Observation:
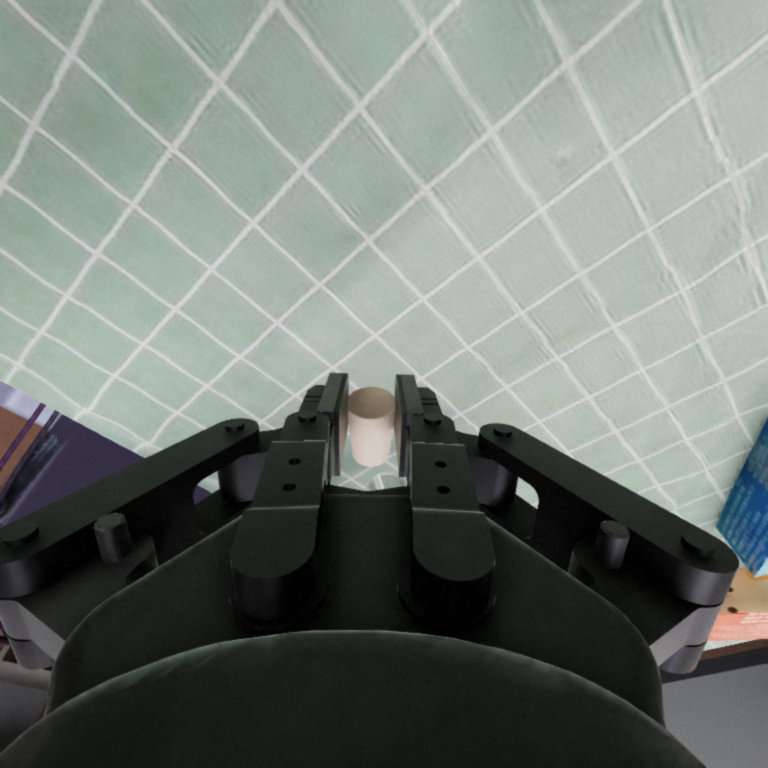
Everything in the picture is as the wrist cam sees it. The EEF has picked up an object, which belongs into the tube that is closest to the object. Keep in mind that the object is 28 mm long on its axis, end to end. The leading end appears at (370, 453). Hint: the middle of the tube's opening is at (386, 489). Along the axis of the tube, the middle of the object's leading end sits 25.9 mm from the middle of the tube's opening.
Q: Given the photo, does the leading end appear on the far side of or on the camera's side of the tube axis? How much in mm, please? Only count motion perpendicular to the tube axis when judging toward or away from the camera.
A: Far side, 0.7 mm

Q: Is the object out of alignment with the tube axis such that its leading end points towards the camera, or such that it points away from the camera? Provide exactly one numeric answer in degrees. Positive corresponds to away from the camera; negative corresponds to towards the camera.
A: -1

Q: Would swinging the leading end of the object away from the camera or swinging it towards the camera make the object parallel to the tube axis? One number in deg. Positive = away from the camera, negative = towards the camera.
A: 1

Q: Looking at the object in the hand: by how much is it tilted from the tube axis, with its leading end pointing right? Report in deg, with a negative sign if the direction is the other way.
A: -12

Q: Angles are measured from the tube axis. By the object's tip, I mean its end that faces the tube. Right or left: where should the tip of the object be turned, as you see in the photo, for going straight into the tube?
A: right

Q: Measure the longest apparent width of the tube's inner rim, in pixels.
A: 38 px

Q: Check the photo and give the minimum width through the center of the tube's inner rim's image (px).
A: 32 px

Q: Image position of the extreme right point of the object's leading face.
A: (389, 450)

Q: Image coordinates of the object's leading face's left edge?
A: (352, 455)

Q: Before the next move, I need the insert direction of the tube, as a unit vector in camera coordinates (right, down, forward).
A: [0.16, 0.74, 0.65]

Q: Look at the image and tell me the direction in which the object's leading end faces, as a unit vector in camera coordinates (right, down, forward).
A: [-0.03, 0.79, 0.61]

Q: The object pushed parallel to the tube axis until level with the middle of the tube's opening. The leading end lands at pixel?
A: (381, 489)

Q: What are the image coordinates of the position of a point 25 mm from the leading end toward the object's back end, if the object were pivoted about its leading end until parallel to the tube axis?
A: (358, 410)
